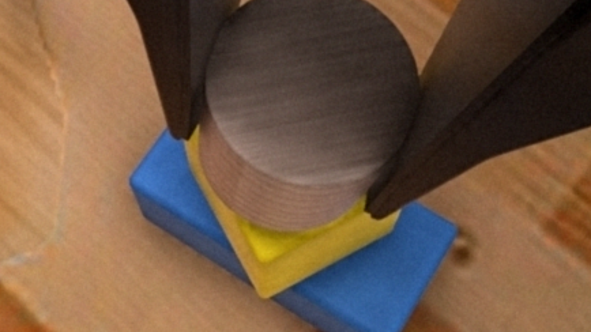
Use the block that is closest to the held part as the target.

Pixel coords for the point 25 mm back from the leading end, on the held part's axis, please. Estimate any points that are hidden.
(309, 91)

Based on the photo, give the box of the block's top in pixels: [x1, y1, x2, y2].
[173, 33, 417, 264]

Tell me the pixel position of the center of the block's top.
(293, 143)

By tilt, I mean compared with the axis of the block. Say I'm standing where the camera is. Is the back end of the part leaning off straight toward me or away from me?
Toward

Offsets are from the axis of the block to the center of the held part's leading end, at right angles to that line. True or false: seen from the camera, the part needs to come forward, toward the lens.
False

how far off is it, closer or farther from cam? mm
closer, 2.6 mm

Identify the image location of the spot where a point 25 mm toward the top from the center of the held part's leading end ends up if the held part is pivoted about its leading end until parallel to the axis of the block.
(291, 80)

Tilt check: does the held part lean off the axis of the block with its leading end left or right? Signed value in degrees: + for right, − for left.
-6

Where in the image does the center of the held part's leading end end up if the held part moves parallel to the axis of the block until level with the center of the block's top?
(287, 157)

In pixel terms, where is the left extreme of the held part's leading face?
(197, 135)

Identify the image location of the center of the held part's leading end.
(288, 143)

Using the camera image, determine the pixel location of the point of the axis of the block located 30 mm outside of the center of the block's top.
(298, 69)

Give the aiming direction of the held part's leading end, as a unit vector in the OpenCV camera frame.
[-0.10, 0.32, 0.94]
